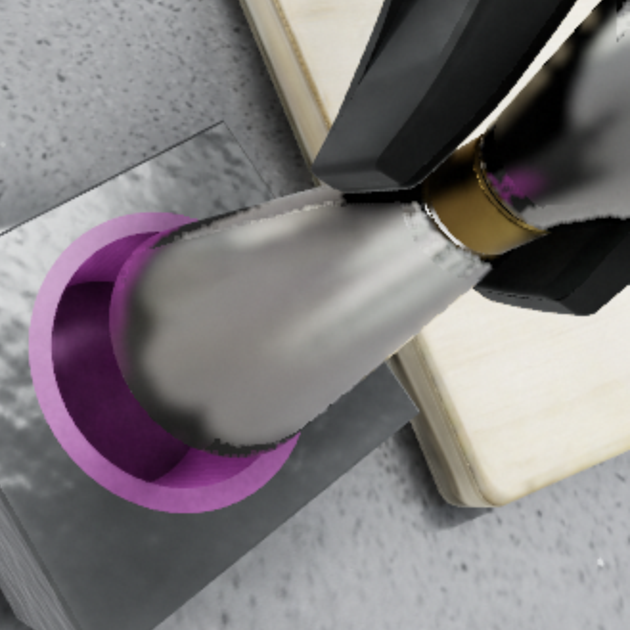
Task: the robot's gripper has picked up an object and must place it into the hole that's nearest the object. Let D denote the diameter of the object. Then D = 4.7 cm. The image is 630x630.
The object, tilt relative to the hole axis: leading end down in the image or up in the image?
Down

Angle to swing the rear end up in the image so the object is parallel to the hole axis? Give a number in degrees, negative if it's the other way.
-3

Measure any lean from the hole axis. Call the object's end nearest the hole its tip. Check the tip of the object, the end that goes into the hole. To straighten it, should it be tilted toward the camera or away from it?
Away from it

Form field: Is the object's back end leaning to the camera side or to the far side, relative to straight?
The back end leans 5° to the far side.

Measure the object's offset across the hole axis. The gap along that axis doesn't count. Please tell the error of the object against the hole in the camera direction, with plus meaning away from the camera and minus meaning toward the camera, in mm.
+7 mm

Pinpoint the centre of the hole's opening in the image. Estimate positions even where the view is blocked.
(175, 353)

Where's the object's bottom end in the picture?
(219, 335)

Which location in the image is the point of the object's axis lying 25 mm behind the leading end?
(301, 293)

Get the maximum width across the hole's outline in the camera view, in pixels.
264

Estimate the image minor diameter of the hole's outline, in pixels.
230

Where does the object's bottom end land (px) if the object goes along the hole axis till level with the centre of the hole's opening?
(204, 341)

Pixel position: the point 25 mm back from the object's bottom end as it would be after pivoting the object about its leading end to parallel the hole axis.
(295, 303)
